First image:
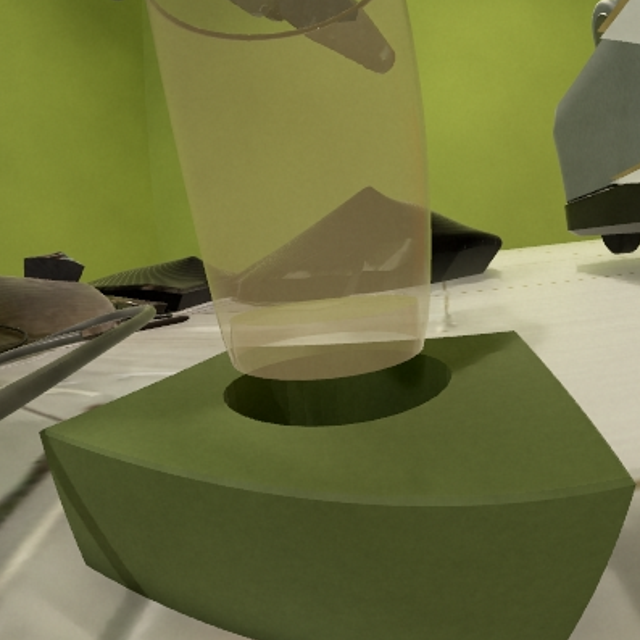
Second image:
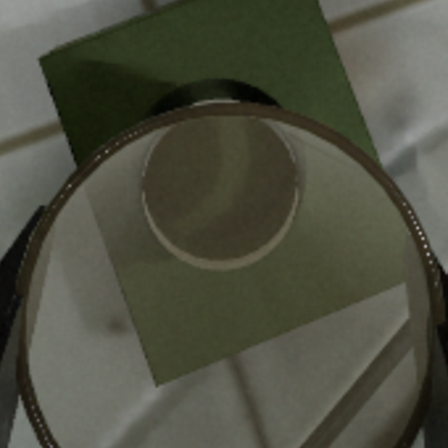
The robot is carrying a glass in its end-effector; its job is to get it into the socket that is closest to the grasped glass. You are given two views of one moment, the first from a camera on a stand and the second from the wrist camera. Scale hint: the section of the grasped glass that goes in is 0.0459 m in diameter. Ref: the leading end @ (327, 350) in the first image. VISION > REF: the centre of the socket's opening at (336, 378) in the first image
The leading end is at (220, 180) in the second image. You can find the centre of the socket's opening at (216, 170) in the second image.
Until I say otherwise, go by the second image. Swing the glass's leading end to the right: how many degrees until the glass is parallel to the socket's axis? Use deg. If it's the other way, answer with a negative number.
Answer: -0.5
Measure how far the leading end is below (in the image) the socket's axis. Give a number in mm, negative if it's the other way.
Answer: 1
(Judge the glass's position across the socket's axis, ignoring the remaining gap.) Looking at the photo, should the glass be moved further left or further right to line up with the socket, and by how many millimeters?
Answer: Further left, 1 mm
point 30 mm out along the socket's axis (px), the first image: (320, 233)
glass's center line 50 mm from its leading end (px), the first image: (297, 113)
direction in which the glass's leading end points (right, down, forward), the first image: [0.12, 0.99, 0.02]
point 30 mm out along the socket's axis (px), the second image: (219, 200)
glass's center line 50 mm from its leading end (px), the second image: (224, 239)
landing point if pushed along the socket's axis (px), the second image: (219, 174)
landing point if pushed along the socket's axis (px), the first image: (330, 379)
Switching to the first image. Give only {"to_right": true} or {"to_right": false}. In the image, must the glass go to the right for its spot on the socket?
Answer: {"to_right": true}
